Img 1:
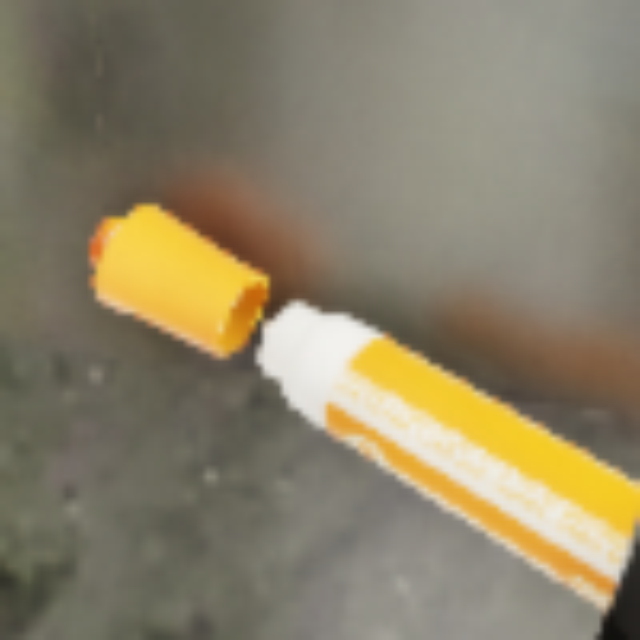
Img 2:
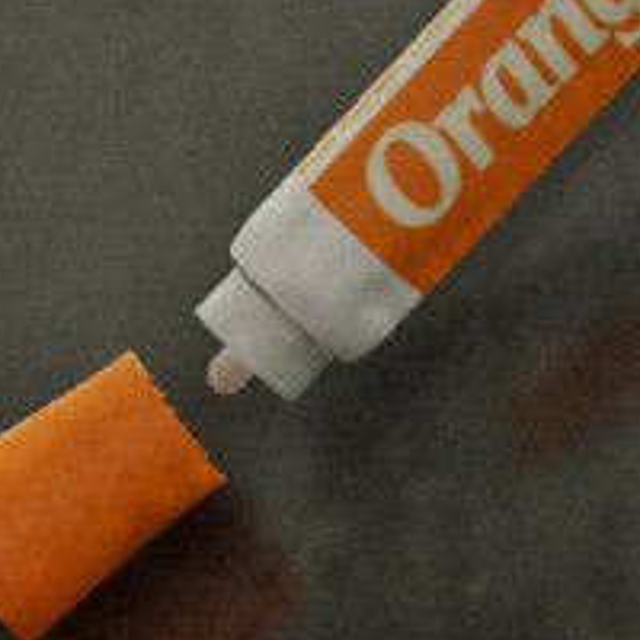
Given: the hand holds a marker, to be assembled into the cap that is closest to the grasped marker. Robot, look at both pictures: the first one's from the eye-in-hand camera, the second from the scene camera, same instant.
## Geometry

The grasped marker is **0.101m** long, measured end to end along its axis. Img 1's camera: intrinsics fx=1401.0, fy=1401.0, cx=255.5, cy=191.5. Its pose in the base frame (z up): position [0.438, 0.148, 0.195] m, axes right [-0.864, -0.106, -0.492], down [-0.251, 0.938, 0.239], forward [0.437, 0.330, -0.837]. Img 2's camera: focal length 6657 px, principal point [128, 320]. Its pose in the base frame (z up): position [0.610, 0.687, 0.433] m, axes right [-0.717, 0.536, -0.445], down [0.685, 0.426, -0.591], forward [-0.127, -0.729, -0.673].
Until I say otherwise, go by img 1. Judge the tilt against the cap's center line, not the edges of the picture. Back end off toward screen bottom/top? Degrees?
Toward screen bottom, 2°
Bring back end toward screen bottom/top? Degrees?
Toward screen top, 2°
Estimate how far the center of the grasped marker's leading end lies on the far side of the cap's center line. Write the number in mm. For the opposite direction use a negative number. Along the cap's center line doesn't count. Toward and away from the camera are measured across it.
0
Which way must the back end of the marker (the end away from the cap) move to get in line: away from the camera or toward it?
Away from the camera
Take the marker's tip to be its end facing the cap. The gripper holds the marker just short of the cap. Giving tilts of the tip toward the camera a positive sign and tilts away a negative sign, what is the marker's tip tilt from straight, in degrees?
-12°
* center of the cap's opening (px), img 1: [243, 316]
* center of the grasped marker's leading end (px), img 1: [265, 326]
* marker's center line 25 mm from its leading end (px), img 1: [387, 401]
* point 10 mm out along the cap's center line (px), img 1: [294, 345]
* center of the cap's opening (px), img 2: [177, 416]
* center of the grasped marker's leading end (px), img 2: [214, 388]
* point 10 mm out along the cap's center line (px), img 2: [264, 352]
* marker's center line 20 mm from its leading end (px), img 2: [360, 231]
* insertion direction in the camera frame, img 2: [-0.81, 0.59, 0.01]
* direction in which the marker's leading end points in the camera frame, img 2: [-0.68, 0.73, 0.09]
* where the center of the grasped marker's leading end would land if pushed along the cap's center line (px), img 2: [177, 415]
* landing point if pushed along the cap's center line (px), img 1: [244, 314]
